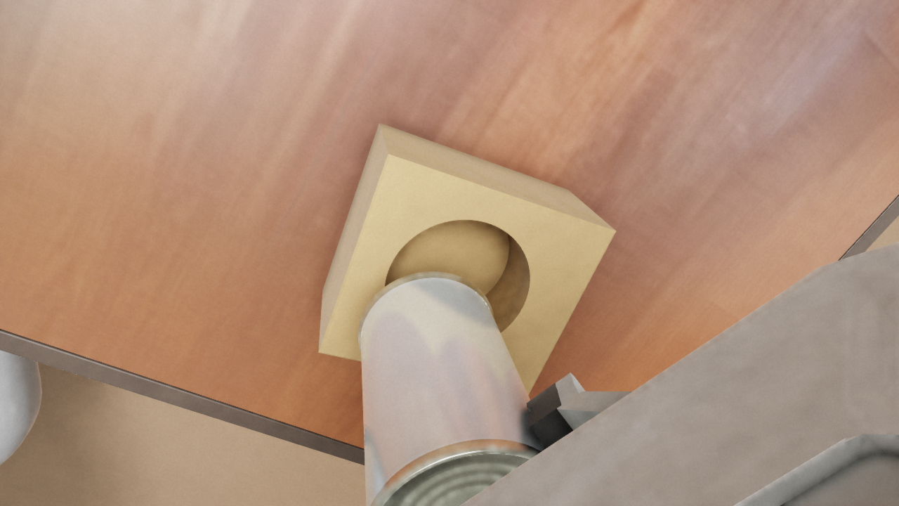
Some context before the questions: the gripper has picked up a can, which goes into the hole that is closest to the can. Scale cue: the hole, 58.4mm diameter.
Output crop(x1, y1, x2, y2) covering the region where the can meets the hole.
crop(200, 76, 630, 506)
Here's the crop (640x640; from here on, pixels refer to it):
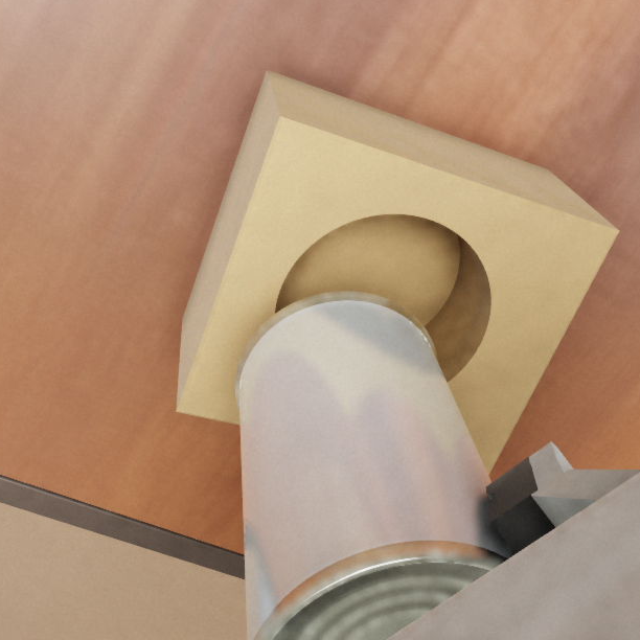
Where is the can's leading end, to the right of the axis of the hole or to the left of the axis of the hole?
left
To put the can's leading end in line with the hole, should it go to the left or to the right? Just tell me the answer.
right
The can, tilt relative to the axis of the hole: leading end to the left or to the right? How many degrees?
right, 1°
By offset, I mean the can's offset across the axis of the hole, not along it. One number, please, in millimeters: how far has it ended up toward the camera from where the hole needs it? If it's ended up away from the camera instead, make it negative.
-10 mm
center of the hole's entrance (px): (385, 316)
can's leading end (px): (338, 379)
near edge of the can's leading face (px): (308, 295)
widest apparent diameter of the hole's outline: 220 px
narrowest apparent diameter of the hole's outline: 188 px
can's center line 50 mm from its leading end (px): (369, 513)
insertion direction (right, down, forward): [-0.18, -0.42, 0.89]
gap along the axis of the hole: 6 mm
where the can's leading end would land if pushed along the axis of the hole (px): (335, 367)
